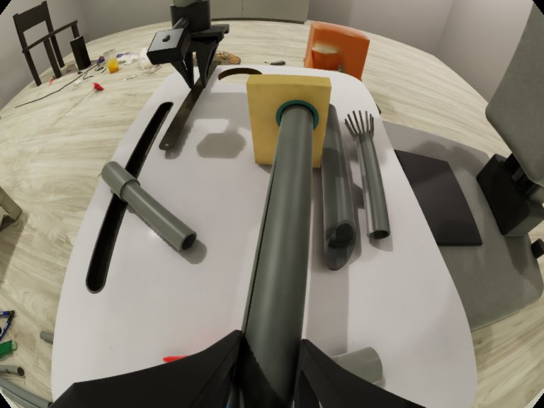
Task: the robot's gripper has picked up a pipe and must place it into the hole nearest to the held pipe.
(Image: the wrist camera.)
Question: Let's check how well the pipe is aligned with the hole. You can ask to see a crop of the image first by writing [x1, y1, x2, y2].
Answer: [230, 70, 390, 230]
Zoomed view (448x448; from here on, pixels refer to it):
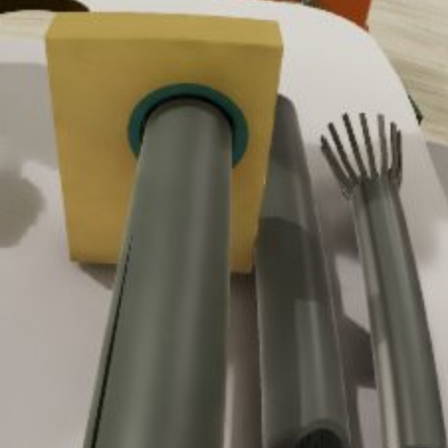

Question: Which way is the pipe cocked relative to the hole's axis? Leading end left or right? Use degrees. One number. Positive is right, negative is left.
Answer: 1

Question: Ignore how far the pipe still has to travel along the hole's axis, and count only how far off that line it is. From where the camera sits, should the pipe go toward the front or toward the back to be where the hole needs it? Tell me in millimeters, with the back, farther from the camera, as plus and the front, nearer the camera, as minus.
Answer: +1.6 mm

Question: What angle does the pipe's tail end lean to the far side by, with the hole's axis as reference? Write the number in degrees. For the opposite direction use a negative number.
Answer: -1

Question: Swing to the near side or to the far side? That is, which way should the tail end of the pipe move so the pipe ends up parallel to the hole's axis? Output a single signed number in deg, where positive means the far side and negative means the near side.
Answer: 1
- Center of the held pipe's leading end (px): x=188, y=135
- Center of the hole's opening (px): x=187, y=135
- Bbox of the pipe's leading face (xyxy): [145, 98, 231, 170]
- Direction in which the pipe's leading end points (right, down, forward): [0.13, -0.79, 0.59]
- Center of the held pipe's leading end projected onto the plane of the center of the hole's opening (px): x=188, y=131
